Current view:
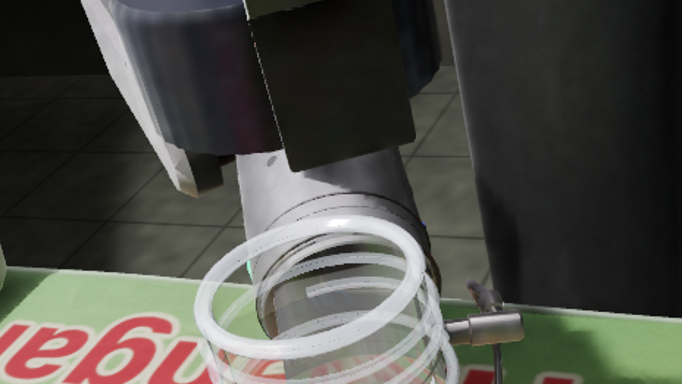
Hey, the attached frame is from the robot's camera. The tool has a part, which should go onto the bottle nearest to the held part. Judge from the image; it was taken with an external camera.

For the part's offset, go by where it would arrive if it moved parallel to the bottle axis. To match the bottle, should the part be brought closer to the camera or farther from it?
Closer
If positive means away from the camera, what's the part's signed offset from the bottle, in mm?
+10.0 mm
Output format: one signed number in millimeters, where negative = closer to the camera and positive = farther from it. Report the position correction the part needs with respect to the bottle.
-10.0
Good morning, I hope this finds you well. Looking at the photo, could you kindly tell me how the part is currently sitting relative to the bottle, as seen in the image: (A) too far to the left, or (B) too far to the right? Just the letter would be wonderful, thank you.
B
